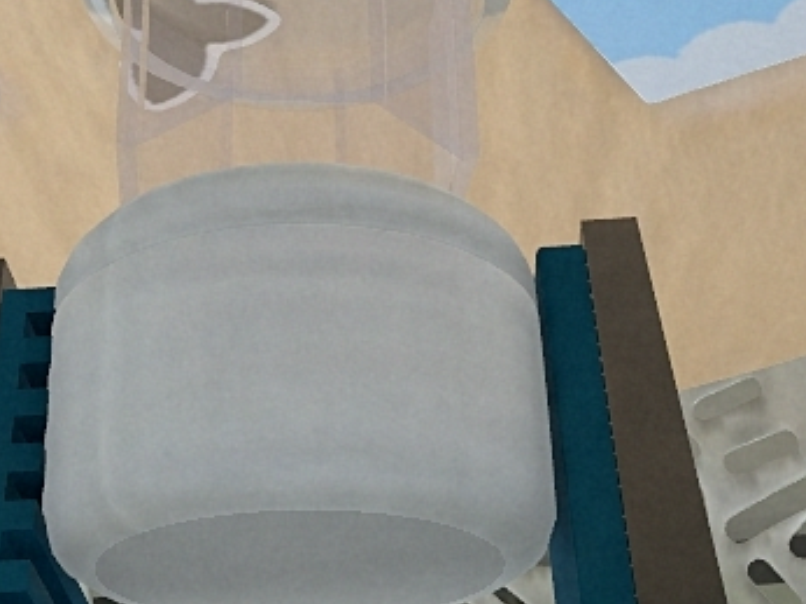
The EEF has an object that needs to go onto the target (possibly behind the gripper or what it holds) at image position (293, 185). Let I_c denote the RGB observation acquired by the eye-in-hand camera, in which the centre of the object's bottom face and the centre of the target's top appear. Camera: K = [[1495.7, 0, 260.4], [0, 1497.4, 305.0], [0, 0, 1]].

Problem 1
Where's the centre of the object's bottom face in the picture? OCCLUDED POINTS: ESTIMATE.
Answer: (293, 268)

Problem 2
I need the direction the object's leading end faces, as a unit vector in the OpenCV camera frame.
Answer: [-0.01, -0.90, 0.43]

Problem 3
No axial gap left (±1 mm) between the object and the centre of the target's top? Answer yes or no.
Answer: No

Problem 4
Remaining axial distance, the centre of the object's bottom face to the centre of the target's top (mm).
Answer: 7.8 mm

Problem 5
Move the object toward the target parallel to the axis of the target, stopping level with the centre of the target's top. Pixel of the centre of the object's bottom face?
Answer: (293, 172)

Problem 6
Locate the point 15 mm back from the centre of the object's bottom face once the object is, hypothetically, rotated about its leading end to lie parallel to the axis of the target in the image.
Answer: (293, 473)

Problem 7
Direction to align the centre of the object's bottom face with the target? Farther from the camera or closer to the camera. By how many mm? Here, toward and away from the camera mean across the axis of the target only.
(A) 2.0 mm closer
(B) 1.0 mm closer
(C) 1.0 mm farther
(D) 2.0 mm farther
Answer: D
